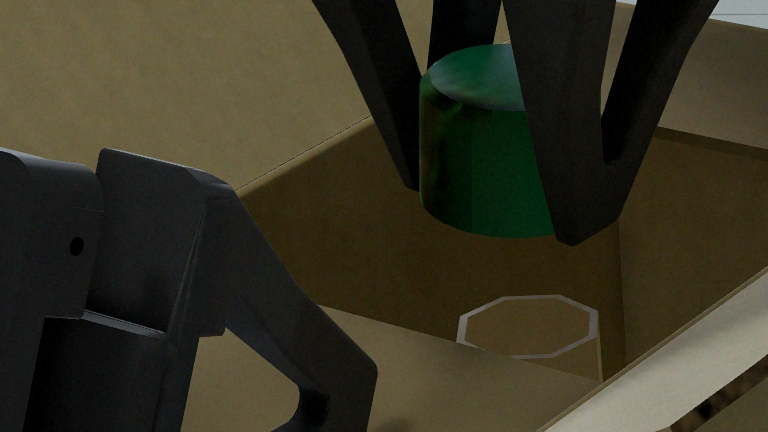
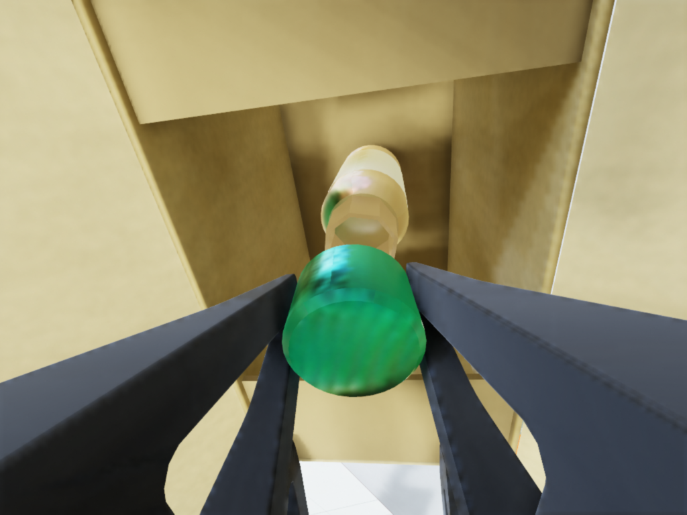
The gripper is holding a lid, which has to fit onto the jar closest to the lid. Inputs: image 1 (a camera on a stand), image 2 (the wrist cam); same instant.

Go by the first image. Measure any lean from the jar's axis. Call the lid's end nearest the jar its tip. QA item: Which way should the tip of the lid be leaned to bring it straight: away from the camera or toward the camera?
The tip should be leaned 3° toward the camera.

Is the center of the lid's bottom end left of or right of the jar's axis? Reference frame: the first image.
left

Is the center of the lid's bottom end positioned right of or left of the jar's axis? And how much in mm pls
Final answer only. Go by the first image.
1.6 mm left

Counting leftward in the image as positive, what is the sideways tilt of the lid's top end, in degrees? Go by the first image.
-5°
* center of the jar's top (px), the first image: (527, 325)
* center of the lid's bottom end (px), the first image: (508, 196)
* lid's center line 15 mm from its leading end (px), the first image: (510, 119)
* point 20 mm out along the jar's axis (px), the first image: (520, 224)
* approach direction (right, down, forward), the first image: [0.08, 0.91, 0.41]
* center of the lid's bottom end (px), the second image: (353, 294)
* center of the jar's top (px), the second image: (360, 247)
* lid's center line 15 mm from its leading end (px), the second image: (355, 329)
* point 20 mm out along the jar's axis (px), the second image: (356, 278)
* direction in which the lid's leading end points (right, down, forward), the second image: [0.01, -0.45, 0.89]
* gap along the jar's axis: 25.8 mm
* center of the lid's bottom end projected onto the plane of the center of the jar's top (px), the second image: (358, 252)
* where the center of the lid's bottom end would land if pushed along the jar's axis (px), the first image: (518, 328)
